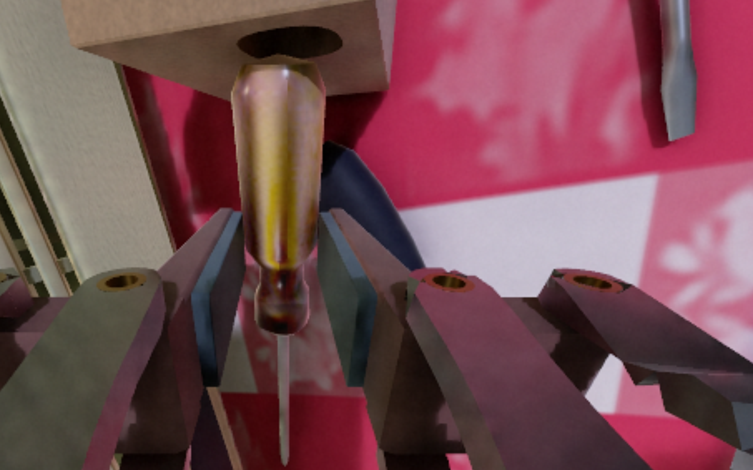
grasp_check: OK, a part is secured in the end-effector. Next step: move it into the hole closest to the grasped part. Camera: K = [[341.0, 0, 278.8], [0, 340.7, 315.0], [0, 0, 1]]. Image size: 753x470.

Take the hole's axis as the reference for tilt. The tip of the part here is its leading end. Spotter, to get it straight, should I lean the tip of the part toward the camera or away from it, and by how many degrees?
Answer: Away from the camera, 13°
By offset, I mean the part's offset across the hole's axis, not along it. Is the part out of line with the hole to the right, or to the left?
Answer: left
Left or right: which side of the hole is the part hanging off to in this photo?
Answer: left
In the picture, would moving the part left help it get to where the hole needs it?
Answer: No
